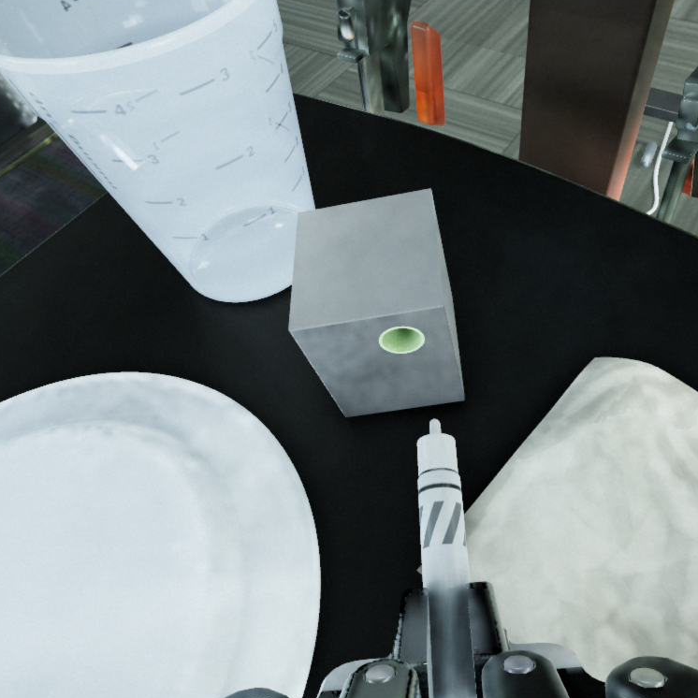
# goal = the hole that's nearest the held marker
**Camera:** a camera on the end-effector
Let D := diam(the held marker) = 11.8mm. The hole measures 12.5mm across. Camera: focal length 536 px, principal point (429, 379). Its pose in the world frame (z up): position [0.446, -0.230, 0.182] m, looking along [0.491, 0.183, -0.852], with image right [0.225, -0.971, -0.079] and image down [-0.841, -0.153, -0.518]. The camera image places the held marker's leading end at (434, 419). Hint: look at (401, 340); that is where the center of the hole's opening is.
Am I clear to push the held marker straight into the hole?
Not yet. Move the held marker 8 mm left and 5 mm to the near side. Then guide it straight in.
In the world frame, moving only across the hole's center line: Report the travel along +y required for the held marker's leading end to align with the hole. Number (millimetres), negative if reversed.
8
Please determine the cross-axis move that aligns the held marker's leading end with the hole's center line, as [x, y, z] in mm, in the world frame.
[-2.3, 7.5, 5.8]
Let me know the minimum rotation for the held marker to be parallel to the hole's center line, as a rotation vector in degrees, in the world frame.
[0, -1, 1]
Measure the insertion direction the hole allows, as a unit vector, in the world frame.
[0.96, 0.30, 0.00]
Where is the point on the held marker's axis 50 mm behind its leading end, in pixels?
(447, 599)
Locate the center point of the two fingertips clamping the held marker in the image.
(449, 627)
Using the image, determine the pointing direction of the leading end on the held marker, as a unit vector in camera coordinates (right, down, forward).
[-0.06, -0.84, 0.54]
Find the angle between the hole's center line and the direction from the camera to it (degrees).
54°
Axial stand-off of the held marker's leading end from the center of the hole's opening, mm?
26 mm
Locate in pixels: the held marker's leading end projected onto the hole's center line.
(405, 413)
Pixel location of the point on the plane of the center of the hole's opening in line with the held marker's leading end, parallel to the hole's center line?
(428, 348)
